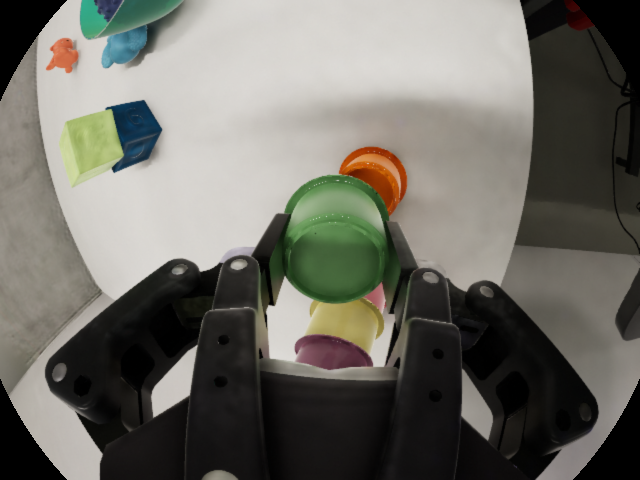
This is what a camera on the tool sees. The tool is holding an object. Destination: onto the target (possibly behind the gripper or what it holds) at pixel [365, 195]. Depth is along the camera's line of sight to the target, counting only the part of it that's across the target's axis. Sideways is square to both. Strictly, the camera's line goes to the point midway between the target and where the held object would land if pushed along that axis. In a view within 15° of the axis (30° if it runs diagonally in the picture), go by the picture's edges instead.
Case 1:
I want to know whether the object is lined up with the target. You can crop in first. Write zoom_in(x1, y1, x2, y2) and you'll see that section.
zoom_in(260, 140, 430, 310)
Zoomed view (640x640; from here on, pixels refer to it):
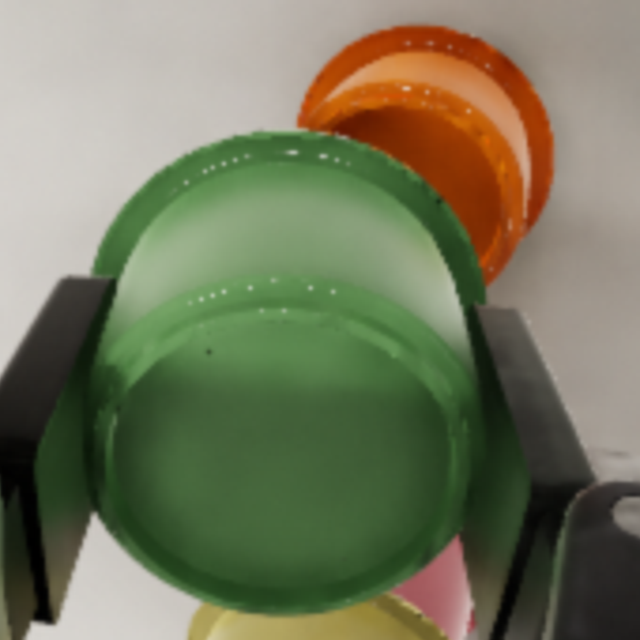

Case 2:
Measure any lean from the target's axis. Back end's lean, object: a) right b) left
a

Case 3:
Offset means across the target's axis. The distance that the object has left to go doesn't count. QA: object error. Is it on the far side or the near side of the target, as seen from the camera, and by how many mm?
Far side, 10.4 mm

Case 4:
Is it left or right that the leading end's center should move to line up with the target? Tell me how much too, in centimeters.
0.66 cm right

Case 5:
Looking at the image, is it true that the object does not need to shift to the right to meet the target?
No

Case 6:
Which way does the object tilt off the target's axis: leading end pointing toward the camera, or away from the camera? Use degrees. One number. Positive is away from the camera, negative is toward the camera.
7

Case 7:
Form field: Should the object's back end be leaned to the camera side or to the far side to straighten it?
The back end should be leaned 7° to the far side.
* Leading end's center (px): x=286, y=321
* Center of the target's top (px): x=398, y=207
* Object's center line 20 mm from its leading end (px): x=284, y=396
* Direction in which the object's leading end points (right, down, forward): [0.08, -0.50, 0.86]
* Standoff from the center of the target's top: 3.12 cm
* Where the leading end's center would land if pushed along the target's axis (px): x=335, y=239
